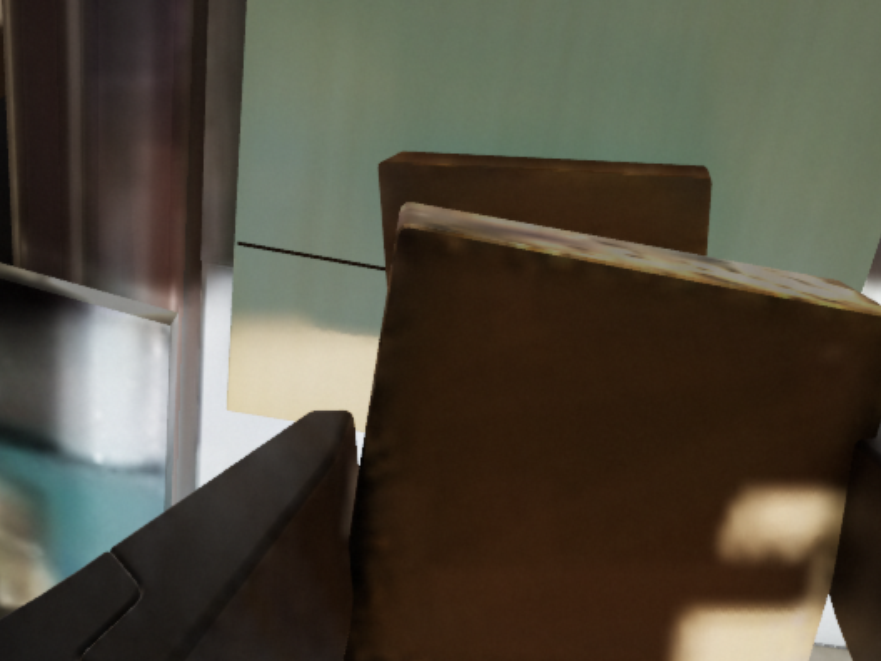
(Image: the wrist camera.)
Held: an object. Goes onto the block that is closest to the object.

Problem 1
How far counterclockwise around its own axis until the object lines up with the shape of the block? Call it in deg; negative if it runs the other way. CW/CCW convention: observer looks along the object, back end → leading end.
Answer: 12
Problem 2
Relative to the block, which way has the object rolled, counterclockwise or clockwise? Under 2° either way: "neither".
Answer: clockwise
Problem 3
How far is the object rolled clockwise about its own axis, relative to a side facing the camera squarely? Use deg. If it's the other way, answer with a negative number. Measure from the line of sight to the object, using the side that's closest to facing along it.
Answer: 19
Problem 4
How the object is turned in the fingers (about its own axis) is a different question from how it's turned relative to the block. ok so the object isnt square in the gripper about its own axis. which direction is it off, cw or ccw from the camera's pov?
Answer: cw
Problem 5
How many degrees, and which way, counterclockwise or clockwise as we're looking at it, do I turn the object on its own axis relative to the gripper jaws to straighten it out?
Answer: 11 degrees counterclockwise
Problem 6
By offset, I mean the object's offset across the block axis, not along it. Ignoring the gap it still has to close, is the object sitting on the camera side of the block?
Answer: Yes
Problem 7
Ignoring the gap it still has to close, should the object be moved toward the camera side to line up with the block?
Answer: No
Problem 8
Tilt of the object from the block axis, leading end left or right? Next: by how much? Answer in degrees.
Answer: right, 1°
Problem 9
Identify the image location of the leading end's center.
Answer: [584, 445]
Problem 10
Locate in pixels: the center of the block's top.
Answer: [546, 319]
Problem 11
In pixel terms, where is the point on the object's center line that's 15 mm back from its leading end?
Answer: [593, 522]
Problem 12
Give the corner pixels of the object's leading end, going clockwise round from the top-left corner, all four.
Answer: [397, 193], [876, 284], [740, 655], [340, 594]
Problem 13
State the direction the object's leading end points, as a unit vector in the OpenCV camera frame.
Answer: [-0.01, -0.48, 0.88]
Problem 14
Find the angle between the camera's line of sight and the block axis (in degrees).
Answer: 23°
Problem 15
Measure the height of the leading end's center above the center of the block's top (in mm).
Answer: 49.4 mm
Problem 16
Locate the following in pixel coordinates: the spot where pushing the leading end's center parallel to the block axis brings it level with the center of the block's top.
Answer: [555, 279]
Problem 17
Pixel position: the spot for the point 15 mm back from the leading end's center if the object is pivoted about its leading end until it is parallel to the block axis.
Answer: [597, 523]
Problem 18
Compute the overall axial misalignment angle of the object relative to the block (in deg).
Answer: 2°
